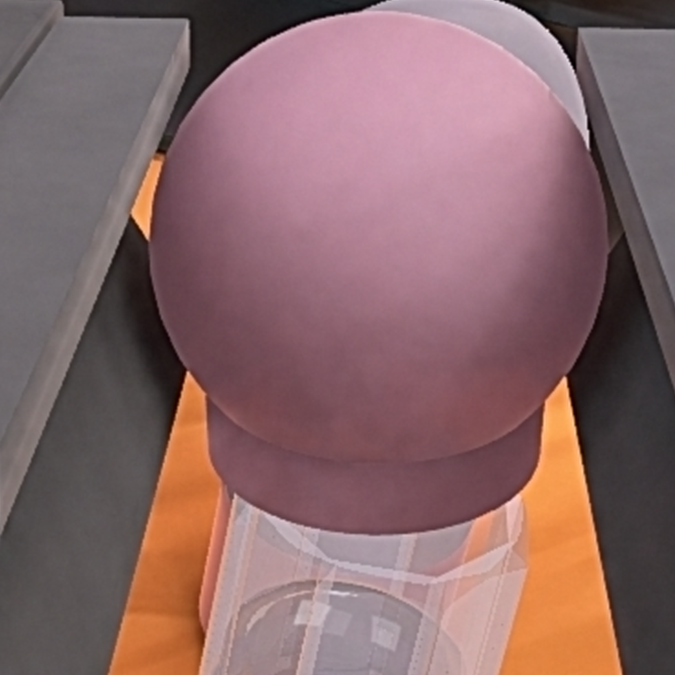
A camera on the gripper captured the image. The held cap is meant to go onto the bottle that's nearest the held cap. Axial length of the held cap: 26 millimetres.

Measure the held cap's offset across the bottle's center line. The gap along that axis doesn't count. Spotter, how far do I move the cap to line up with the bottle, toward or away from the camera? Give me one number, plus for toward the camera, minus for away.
-3 mm

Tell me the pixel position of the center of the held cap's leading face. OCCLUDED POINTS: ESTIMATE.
x=374, y=444

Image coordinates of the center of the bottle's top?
x=385, y=490

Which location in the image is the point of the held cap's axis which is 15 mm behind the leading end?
x=379, y=206

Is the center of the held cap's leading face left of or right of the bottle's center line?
Left

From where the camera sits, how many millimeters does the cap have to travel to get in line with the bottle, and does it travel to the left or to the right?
1 mm, to the right

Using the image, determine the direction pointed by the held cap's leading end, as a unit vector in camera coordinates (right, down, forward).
[-0.02, 0.94, 0.34]

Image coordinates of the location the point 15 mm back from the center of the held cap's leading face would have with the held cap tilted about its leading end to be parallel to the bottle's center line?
x=426, y=218

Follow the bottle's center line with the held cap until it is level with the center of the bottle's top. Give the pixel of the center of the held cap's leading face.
x=358, y=511

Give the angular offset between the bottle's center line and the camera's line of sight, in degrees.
55

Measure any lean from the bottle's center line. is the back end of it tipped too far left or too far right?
left

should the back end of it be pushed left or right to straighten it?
right

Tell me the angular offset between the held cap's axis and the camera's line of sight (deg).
59

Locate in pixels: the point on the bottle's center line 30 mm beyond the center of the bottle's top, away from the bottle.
x=492, y=37

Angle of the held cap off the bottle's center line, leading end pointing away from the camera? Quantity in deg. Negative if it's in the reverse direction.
-2

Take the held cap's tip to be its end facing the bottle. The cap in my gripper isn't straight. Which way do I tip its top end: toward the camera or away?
Toward the camera.
